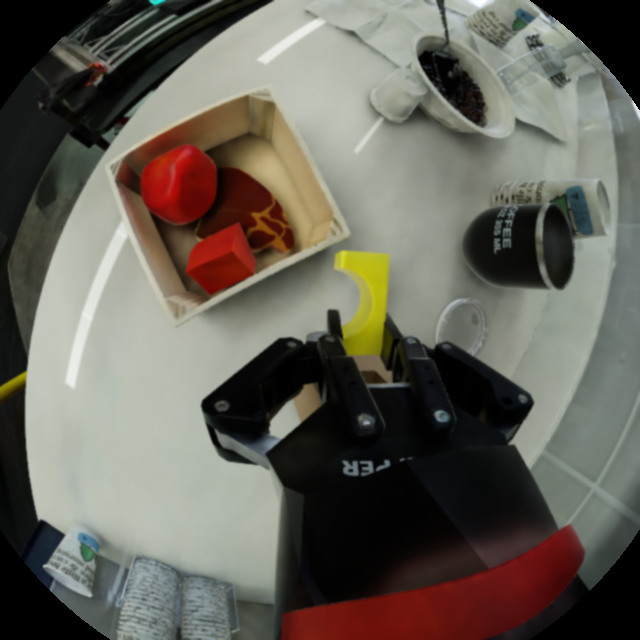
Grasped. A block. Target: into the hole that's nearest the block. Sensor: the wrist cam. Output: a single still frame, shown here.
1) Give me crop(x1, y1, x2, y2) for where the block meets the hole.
crop(250, 180, 460, 390)
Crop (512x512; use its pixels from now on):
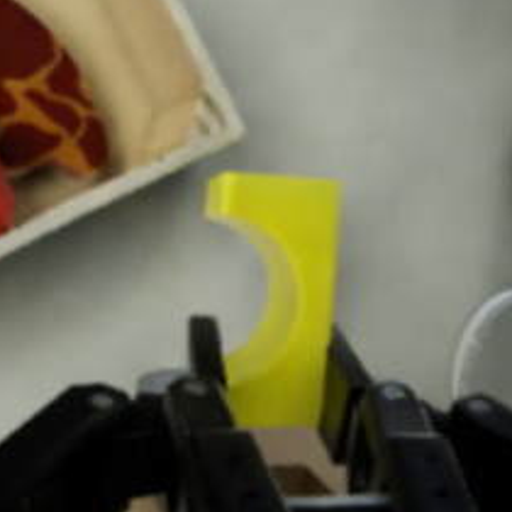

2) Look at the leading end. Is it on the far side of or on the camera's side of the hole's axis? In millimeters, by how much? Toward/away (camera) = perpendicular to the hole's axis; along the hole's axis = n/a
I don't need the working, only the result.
2 mm to the camera's side

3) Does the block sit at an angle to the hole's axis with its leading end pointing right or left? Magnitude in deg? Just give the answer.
1° right

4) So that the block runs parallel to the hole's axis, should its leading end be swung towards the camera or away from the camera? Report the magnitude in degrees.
1° away

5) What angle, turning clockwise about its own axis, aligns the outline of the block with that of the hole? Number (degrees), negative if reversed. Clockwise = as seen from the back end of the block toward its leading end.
-11

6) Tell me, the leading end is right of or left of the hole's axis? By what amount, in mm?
8 mm left

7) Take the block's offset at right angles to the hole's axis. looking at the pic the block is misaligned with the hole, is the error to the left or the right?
to the left
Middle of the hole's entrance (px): (279, 487)
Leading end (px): (258, 411)
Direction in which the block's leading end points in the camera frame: [-0.05, 0.99, 0.15]
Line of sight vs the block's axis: 75°
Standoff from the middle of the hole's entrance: 22 mm
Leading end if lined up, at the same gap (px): (289, 412)
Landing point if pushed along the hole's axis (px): (250, 487)
